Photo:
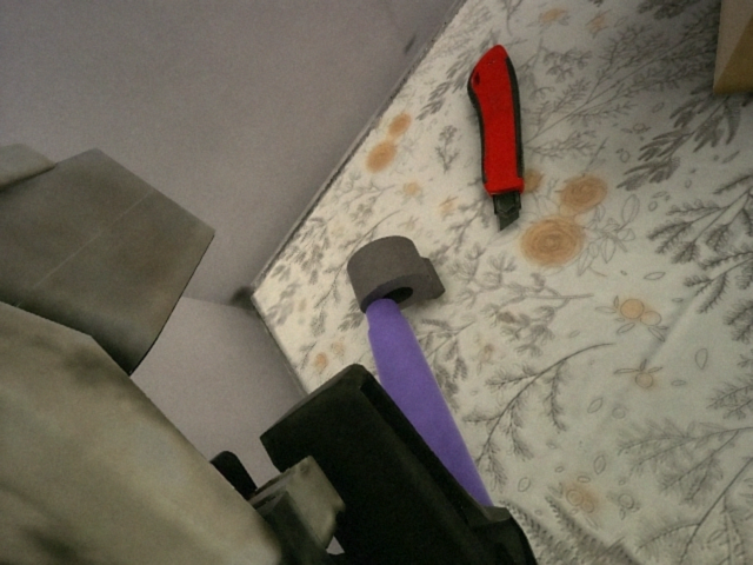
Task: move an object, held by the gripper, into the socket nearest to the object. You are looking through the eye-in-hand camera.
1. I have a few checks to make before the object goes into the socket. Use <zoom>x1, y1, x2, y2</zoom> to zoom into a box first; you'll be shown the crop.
<zoom>300, 240, 470, 410</zoom>
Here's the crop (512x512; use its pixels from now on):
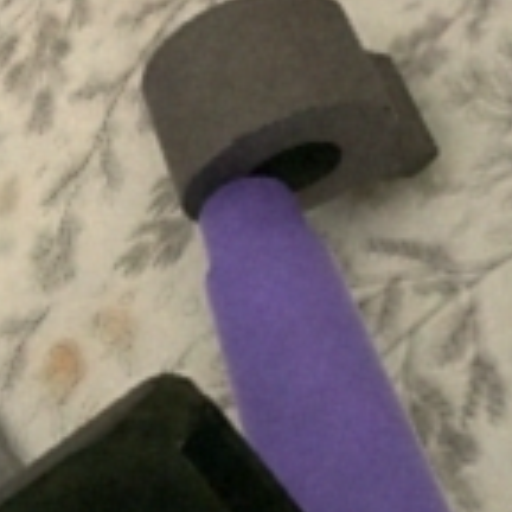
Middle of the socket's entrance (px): (292, 171)
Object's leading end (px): (246, 211)
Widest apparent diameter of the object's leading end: 99 px
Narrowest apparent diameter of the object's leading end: 68 px
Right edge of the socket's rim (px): (342, 151)
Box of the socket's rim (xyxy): [242, 141, 342, 199]
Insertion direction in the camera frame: [-0.32, -0.82, 0.47]
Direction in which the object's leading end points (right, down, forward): [-0.24, -0.62, 0.75]
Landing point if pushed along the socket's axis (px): (240, 194)
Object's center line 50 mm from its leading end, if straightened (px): (321, 405)
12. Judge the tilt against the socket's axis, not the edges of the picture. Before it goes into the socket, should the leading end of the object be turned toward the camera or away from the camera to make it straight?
toward
